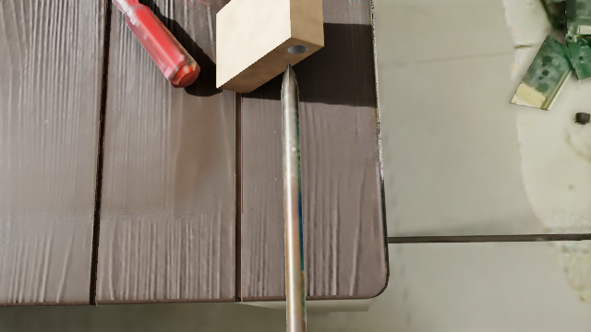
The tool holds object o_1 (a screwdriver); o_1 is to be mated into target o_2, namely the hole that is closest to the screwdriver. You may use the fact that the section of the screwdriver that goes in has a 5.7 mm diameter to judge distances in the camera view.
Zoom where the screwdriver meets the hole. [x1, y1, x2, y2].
[220, 0, 360, 140]
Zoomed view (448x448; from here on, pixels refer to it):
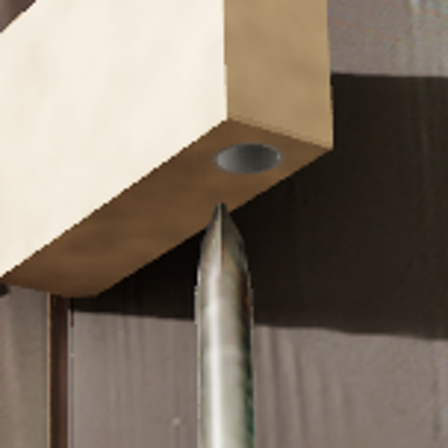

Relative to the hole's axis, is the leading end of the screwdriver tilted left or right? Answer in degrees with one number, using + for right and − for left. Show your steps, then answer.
Leading end at (221, 204)
20 mm back along its center line: (226, 379)
If it were straight, that would be at (227, 384)
The difference has a component of 0.2 px left
At about 9.75 px/mm, that's 0.2 / 9.75 = 0.0 mm
Its back end leans asin(0.0 / 20) = 0° that way
=> 0

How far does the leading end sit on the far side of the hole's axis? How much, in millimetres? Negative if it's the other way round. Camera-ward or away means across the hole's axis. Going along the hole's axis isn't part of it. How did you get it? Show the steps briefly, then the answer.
Leading end at (221, 204), hole at (248, 159)
Gap along the axis ≈ 5.9 mm
Pushed straight in, it lands at (219, 153)
Its miss has a component of 7.0 px closer to the camera
Scale that way ≈ 4.14 px/mm
Offset = 7.0 / 4.14 = 1.7 mm
=> -1.7
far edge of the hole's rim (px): (248, 172)
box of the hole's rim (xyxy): [216, 144, 279, 172]
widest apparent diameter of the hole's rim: 63 px
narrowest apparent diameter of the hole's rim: 28 px
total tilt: 4°
